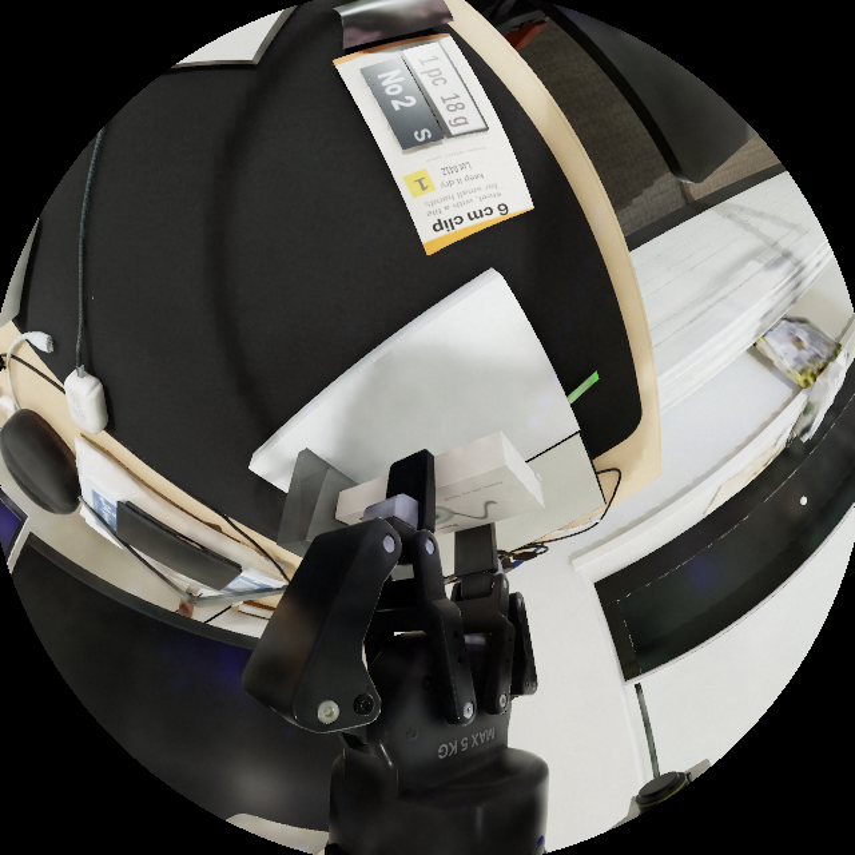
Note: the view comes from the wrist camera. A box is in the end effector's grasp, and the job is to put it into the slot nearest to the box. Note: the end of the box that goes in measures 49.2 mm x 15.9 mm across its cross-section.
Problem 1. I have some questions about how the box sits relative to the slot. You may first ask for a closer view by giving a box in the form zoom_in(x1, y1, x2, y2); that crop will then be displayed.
zoom_in(290, 370, 640, 720)
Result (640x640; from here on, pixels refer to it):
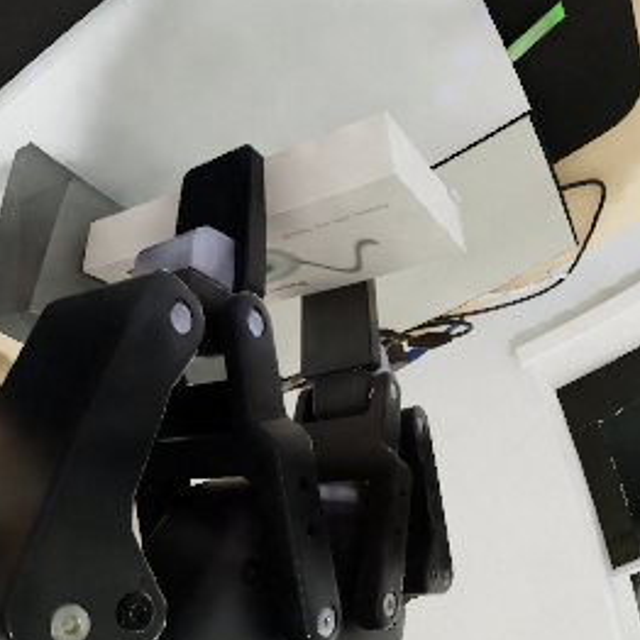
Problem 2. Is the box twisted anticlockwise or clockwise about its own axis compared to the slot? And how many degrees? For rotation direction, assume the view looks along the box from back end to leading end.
6 degrees anticlockwise
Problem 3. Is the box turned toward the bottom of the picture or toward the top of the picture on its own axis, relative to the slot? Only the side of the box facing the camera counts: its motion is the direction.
Down
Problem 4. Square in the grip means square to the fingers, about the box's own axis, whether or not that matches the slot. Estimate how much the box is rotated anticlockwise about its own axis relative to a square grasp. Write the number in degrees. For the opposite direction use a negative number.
+6
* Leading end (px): (145, 274)
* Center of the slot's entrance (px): (145, 280)
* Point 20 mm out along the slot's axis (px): (192, 269)
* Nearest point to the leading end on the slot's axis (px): (151, 279)
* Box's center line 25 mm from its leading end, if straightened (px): (206, 259)
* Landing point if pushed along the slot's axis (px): (139, 276)
